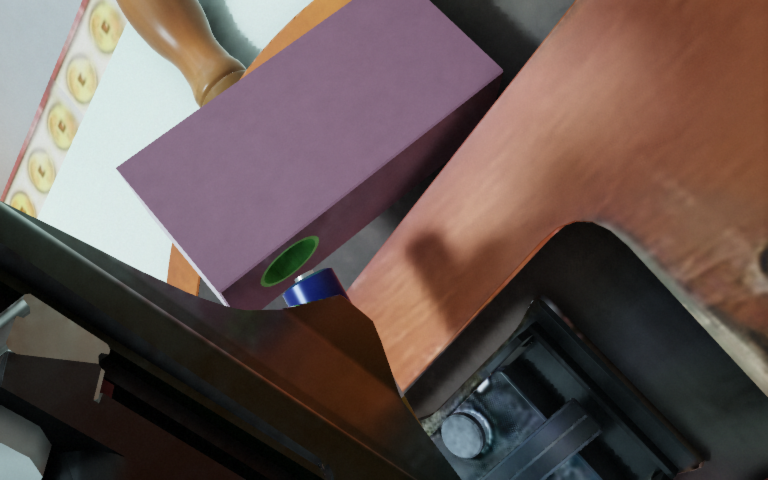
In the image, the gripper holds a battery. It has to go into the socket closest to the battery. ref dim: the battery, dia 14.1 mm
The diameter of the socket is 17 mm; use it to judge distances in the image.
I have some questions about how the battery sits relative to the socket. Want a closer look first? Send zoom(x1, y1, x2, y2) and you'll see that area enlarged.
zoom(220, 210, 340, 330)
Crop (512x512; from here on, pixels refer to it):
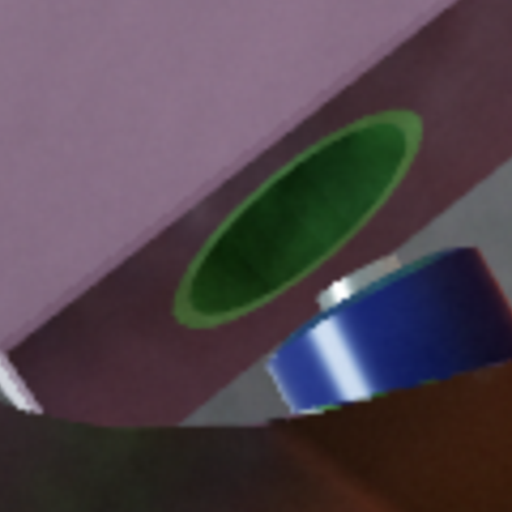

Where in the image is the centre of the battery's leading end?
(356, 277)

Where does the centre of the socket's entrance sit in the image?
(299, 220)

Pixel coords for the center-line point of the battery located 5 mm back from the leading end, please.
(397, 351)

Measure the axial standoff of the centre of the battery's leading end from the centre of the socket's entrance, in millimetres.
7.9

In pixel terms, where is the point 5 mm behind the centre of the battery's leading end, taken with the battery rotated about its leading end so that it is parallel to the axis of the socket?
(409, 338)

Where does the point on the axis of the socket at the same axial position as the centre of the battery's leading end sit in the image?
(379, 312)

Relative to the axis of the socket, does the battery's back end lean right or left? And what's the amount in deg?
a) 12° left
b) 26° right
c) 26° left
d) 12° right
a

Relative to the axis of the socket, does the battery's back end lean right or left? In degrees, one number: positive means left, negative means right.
12

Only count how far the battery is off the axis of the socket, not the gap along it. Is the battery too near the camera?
Yes

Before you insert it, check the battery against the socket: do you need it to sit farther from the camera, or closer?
Farther

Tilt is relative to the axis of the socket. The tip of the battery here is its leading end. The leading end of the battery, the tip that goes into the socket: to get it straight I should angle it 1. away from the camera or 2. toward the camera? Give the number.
1

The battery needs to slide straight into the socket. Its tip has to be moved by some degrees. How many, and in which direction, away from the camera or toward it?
11 degrees, away from the camera.
